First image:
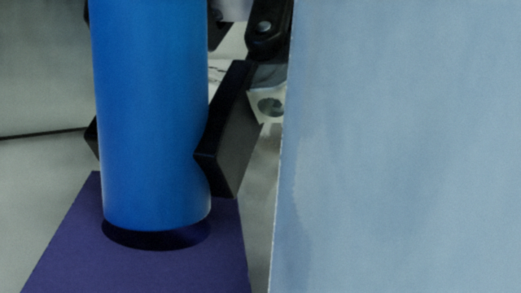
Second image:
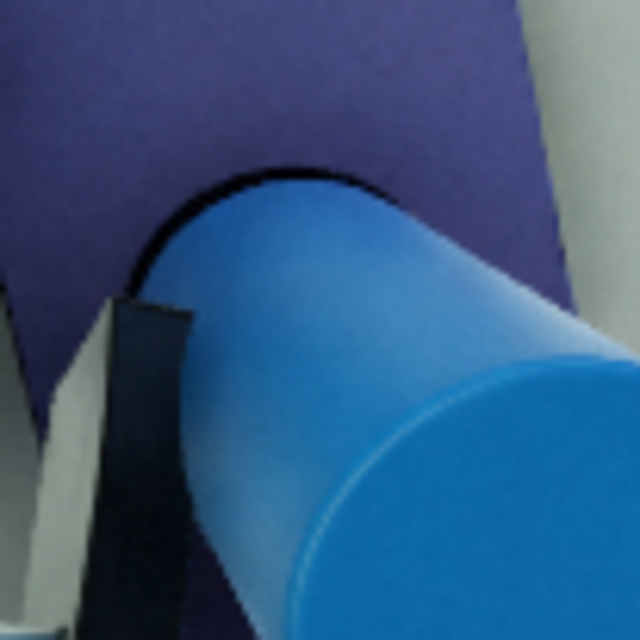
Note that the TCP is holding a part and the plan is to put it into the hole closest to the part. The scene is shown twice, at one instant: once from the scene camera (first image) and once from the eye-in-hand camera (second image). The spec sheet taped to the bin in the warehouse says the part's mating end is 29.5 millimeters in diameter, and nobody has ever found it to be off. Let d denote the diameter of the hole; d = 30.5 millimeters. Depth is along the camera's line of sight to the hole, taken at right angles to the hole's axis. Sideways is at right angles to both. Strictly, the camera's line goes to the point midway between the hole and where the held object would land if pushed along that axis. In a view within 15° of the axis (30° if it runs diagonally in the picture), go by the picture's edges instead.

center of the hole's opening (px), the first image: x=157, y=225
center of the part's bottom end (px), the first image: x=158, y=211
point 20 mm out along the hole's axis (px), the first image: x=161, y=159
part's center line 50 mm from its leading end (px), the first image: x=150, y=29
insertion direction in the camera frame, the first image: [-0.11, 0.95, 0.28]
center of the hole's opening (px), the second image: x=290, y=331
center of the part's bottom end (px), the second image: x=296, y=341
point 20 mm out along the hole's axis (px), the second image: x=322, y=394
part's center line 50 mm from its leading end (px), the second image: x=490, y=553
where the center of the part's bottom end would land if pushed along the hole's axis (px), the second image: x=290, y=328
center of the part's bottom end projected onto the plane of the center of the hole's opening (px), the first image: x=157, y=226
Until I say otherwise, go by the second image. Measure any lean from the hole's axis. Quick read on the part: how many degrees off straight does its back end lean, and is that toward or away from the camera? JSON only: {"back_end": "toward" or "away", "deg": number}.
{"back_end": "away", "deg": 3}
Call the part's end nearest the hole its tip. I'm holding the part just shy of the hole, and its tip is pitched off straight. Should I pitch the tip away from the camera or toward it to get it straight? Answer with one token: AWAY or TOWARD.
AWAY
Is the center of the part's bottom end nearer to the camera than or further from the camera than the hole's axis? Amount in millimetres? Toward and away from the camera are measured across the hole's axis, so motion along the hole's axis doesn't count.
nearer, 0.3 mm
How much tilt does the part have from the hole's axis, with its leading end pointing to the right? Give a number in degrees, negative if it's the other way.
-5
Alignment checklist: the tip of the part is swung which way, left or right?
left
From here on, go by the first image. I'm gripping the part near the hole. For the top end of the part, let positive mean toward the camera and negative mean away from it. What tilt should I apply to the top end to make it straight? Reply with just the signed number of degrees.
2
